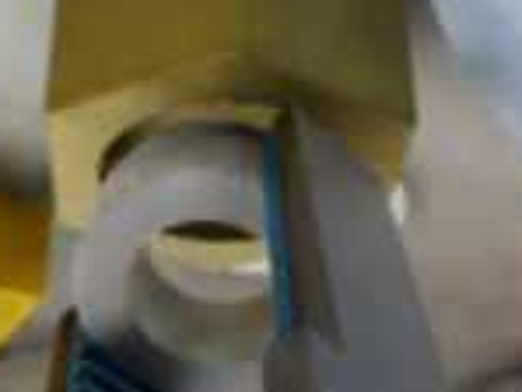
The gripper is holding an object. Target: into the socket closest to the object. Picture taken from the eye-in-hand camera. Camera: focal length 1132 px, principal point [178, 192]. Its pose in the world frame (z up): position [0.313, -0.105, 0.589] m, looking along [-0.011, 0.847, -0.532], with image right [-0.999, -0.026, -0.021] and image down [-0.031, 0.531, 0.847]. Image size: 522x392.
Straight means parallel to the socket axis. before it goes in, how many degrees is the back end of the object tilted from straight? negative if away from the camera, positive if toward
+30.6°
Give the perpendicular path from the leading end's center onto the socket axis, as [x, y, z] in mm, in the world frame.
[-0.6, -0.2, 0.0]
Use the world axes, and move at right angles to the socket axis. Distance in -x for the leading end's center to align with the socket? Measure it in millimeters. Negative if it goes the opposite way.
0.6
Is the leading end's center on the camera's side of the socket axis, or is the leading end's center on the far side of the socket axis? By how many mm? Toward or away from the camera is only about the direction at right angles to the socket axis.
far side, 0.2 mm
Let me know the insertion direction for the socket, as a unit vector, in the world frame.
[0.00, 0.00, -1.00]
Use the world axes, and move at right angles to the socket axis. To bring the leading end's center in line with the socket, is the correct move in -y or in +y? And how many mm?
-y, 0.2 mm
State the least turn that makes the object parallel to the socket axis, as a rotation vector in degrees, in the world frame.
[-30, -8, 0]
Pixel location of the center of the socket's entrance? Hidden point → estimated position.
[224, 179]
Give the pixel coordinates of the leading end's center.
[220, 236]
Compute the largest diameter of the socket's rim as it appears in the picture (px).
255 px
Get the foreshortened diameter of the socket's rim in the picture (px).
138 px
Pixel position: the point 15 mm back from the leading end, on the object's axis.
[209, 292]
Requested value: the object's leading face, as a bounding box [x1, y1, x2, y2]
[95, 119, 349, 342]
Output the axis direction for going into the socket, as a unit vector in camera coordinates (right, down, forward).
[0.02, -0.85, 0.53]
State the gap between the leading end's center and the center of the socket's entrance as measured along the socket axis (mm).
9.7 mm
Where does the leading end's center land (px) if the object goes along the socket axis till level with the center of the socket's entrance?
[220, 179]
